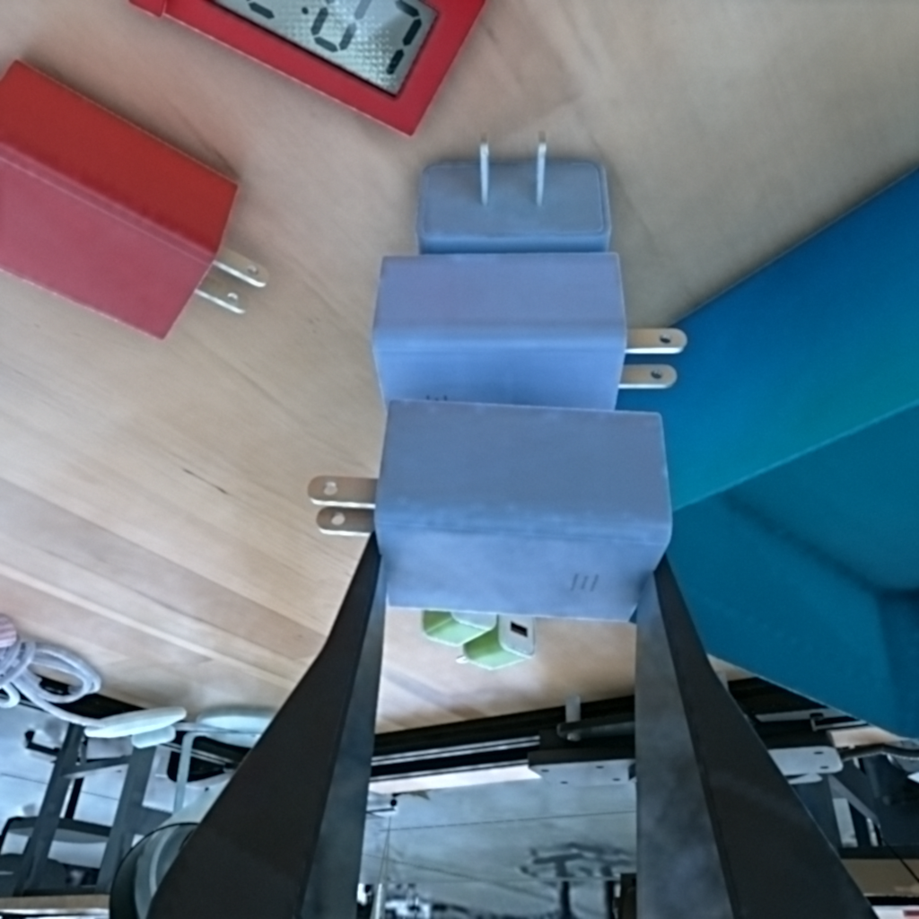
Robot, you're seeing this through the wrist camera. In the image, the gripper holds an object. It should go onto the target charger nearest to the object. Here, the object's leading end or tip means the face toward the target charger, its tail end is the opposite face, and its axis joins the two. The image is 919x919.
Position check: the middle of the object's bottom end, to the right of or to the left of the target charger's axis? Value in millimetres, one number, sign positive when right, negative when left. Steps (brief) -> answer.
Leading end at [516, 459], target charger at [498, 406]
Gap along the axis ≈ 14.2 mm
Pushed straight on, it lands at [516, 409]
Its miss has a component of 17.9 px right
Scale that way ≈ 4.32 px/mm
Offset = 17.9 / 4.32 = 4.1 mm
Final answer: 4.1
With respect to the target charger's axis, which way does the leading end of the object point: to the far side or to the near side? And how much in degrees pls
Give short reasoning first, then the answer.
Leading end at [516, 459]
20 mm back along its center line: [514, 539]
If it were straight, that would be at [516, 539]
The difference has a component of 0.5 px to the far side
At about 2.29 px/mm, that's 0.5 / 2.29 = 0.2 mm
Its tail end leans asin(0.2 / 20) = 1° that way, so its leading end points to the near side
Final answer: 1° to the near side
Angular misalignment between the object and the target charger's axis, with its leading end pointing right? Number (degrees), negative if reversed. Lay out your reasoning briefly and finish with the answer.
Leading end at [516, 459]
20 mm back along its center line: [514, 539]
If it were straight, that would be at [516, 539]
The difference has a component of 1.9 px left
At about 4.82 px/mm, that's 1.9 / 4.82 = 0.4 mm
Its tail end leans asin(0.4 / 20) = 1° that way, so its leading end points right
Final answer: 1
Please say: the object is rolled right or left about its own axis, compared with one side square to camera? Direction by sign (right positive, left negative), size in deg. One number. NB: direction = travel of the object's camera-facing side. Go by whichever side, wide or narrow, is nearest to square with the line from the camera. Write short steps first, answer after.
Across its leading end, its midline runs from [396, 452] to [637, 466]
Square to the camera, that would run from [397, 456] to [638, 462]
So it's rolled about 4° right
Final answer: 4
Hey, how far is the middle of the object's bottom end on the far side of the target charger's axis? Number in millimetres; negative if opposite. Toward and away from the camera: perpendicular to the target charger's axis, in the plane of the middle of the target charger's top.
1.0
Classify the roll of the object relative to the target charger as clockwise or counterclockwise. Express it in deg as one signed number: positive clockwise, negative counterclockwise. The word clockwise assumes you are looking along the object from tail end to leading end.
4
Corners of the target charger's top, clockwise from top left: [369, 344], [628, 343], [606, 458], [393, 457]
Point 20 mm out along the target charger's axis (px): [497, 478]
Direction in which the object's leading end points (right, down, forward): [0.06, -0.83, 0.55]
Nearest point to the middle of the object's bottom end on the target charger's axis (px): [497, 456]
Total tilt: 1°
